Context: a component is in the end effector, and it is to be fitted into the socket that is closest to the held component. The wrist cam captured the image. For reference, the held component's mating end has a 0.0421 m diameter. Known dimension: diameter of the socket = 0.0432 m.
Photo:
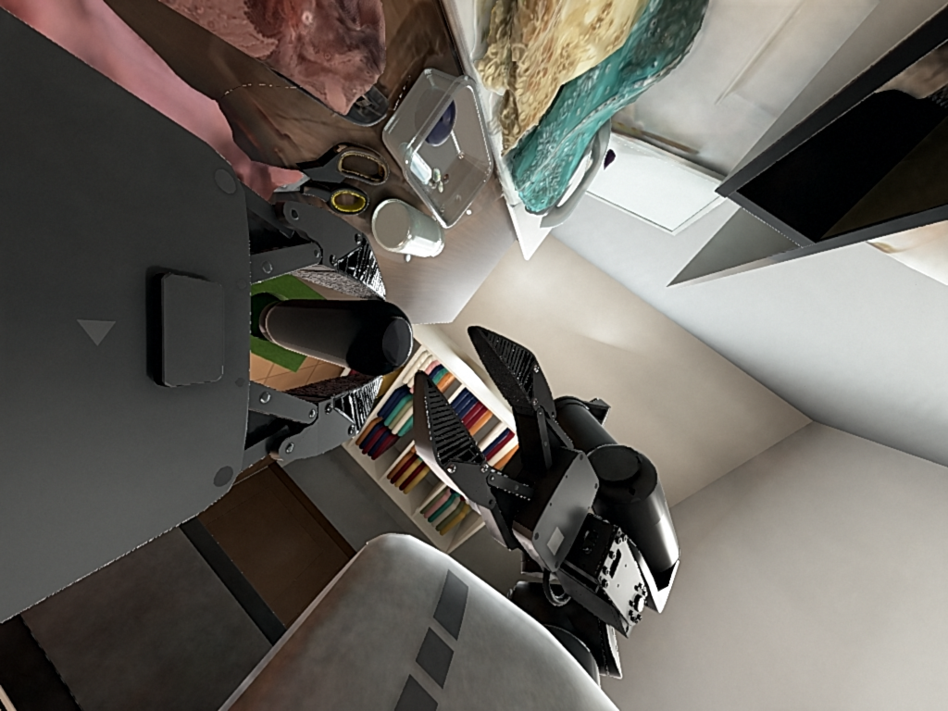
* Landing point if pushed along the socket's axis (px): [275, 320]
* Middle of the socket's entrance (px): [271, 317]
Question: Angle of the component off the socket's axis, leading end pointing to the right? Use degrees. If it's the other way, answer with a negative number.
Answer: -11.2
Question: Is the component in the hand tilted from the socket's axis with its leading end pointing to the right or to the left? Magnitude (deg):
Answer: 11.2° left
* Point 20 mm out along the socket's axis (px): [278, 318]
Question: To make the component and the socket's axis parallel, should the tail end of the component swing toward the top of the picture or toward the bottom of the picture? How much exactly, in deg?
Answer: 2.1° up
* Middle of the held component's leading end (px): [283, 322]
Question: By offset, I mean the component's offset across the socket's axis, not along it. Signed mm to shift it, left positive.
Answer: 2.6 mm
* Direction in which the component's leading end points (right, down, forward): [-0.87, -0.15, 0.48]
